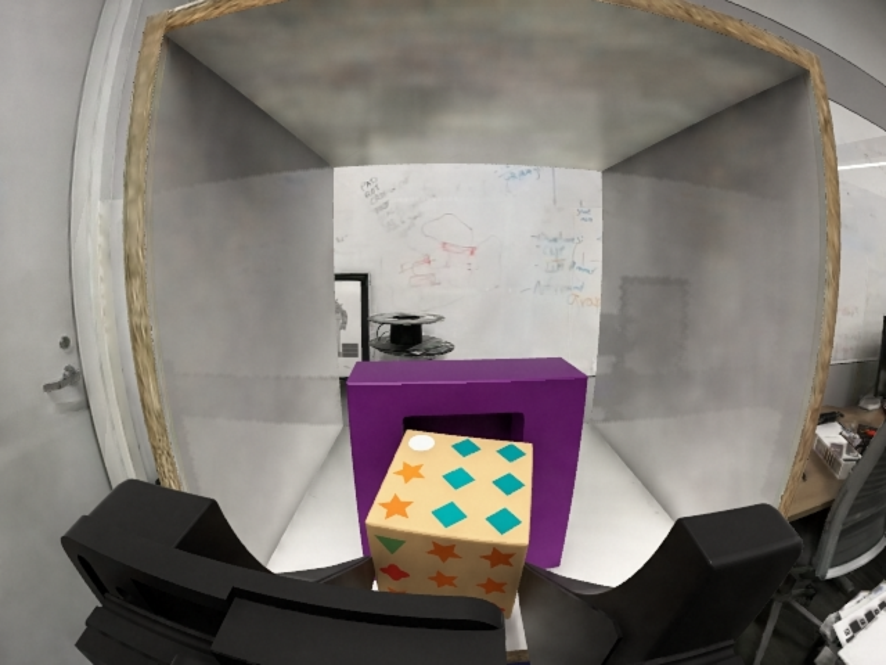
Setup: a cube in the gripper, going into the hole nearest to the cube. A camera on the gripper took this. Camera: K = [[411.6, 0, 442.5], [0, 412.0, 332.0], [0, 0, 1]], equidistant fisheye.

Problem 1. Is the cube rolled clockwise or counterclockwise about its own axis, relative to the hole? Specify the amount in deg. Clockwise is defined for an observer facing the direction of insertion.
Clockwise, 1.0°

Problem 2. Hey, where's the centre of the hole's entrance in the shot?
[463, 468]

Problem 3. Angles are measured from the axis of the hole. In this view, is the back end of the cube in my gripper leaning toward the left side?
Yes

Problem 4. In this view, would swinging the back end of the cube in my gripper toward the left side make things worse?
Yes

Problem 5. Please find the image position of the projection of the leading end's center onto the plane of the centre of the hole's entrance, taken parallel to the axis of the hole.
[463, 467]

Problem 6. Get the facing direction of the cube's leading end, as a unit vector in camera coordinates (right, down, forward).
[0.19, -0.38, 0.90]

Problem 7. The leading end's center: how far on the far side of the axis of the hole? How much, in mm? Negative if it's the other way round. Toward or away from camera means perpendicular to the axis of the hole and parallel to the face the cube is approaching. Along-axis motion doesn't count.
-0.6

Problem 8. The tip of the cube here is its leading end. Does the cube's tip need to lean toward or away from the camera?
It needs to lean away from the camera.

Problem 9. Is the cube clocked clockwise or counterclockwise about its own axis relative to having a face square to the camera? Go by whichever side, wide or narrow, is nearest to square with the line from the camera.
Counterclockwise

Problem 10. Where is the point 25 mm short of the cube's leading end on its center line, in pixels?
[458, 518]

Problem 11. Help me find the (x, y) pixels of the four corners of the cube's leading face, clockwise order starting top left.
[406, 427], [533, 441], [518, 525], [411, 511]
